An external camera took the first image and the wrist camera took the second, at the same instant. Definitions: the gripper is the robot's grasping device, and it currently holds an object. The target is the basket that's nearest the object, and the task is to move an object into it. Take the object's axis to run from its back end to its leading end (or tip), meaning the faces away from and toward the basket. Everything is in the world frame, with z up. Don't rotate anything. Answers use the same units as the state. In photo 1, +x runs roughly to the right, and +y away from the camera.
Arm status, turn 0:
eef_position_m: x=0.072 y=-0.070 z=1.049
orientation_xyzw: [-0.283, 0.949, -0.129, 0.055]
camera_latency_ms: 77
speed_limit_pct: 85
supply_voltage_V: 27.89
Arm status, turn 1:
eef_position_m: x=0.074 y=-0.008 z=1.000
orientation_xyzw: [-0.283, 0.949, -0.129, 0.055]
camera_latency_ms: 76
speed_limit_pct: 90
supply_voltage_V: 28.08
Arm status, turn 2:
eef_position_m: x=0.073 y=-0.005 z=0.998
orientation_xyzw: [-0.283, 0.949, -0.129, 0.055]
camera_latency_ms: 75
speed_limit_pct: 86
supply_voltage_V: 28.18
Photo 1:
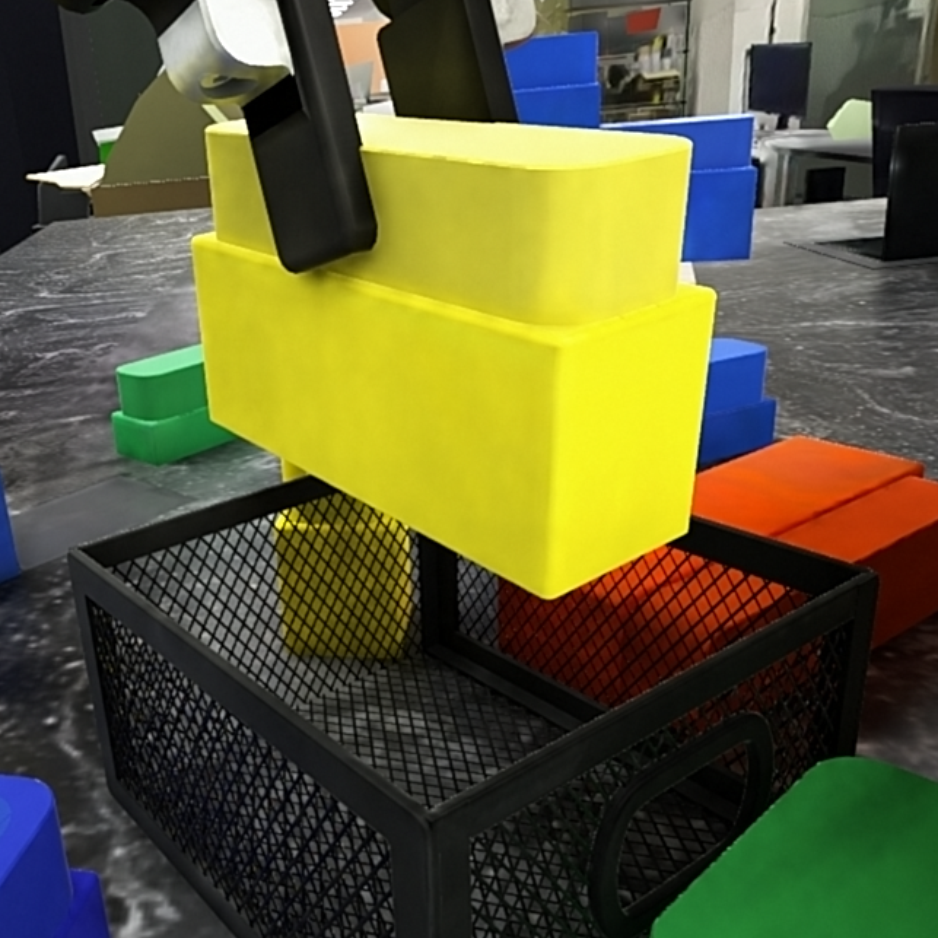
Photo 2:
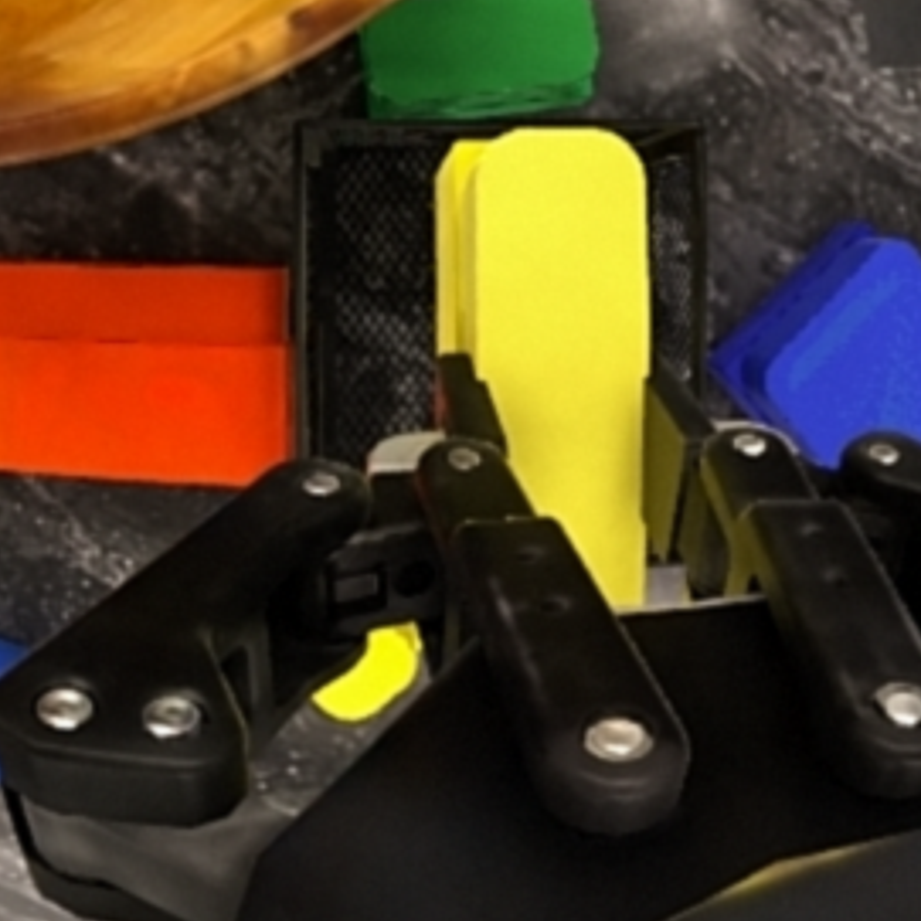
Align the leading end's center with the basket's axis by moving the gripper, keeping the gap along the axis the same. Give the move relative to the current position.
x=0.002 y=-0.005 z=0.000

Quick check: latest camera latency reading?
75 ms

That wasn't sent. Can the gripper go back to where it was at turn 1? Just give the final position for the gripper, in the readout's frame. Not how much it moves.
x=0.074 y=-0.008 z=1.000
